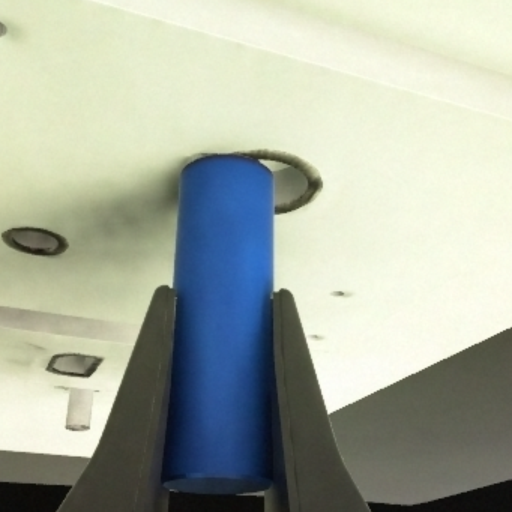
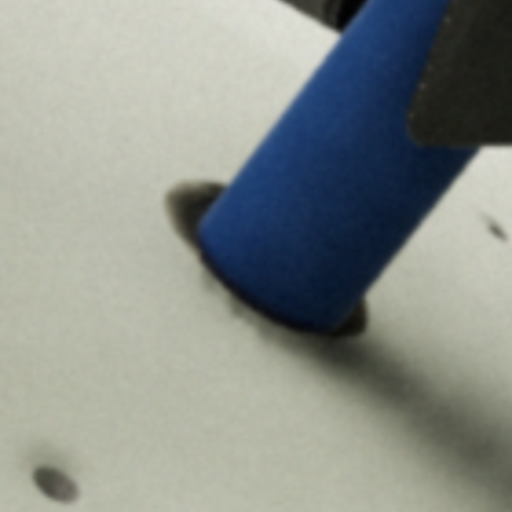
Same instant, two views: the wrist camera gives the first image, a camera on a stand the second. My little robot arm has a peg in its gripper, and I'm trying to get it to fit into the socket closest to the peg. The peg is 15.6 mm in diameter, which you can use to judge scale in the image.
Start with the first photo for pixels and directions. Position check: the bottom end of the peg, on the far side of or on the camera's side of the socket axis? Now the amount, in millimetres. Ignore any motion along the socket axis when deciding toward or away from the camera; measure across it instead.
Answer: Camera's side, 4.2 mm
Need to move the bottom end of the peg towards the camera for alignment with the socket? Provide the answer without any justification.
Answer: No
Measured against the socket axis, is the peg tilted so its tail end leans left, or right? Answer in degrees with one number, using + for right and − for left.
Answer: 0
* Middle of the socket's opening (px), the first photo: (258, 186)
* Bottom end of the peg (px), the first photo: (227, 177)
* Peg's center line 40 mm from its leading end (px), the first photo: (218, 418)
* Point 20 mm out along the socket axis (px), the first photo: (257, 294)
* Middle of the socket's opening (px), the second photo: (272, 257)
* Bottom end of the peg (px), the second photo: (267, 279)
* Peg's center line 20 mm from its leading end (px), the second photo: (396, 112)
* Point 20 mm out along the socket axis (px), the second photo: (396, 95)
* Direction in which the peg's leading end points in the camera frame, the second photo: [-0.62, 0.75, 0.22]
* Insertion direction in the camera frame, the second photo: [-0.62, 0.75, 0.22]
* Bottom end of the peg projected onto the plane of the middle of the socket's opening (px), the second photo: (262, 285)
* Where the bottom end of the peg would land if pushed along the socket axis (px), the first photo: (227, 173)
